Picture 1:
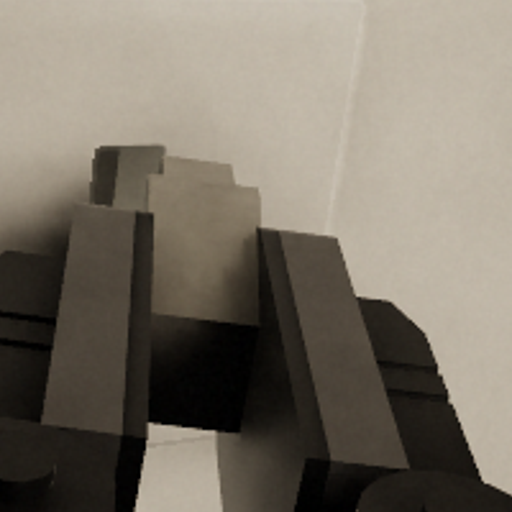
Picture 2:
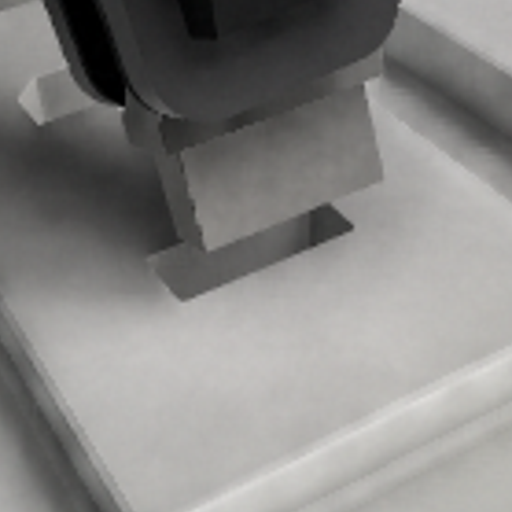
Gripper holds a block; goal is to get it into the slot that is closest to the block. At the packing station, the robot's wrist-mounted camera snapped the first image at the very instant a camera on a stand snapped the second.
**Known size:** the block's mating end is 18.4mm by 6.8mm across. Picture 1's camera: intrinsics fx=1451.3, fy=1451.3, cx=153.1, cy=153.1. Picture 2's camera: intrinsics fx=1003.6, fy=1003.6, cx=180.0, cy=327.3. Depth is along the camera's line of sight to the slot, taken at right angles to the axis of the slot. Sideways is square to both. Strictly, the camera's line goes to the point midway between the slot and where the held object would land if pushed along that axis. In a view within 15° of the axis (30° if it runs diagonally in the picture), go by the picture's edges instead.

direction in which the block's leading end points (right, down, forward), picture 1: [-0.02, -0.33, 0.94]
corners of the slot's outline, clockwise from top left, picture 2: [145, 257], [313, 189], [356, 227], [181, 301]
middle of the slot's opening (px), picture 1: [120, 239]
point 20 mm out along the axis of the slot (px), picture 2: [242, 58]
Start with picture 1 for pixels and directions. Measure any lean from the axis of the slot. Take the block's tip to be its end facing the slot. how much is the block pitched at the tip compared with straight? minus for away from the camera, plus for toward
-19°
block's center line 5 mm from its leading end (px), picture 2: [267, 157]
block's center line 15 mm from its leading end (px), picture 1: [188, 316]
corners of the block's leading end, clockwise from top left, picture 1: [161, 154], [232, 164], [201, 339], [133, 330]
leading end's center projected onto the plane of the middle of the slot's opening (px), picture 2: [281, 258]
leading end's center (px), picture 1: [182, 249]
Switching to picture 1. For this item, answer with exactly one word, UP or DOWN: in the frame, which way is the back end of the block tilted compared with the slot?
DOWN
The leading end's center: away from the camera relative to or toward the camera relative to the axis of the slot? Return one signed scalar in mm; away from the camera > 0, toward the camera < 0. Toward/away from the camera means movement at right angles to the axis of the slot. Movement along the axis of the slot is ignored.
2
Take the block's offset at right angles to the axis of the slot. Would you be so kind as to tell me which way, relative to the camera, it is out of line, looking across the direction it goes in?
Away from the camera
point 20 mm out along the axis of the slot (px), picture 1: [213, 328]
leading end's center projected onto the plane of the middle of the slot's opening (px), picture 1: [155, 225]
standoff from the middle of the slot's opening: 6 mm
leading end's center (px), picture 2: [280, 209]
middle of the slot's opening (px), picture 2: [250, 242]
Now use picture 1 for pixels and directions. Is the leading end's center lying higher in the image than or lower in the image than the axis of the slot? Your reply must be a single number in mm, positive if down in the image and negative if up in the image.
-3
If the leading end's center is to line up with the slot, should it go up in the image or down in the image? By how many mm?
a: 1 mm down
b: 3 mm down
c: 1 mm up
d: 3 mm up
b
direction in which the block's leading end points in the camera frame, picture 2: [0.28, 0.89, 0.36]
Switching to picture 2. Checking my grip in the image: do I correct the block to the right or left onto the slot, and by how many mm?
Left, 3 mm
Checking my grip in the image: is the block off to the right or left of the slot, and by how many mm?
Right, 3 mm
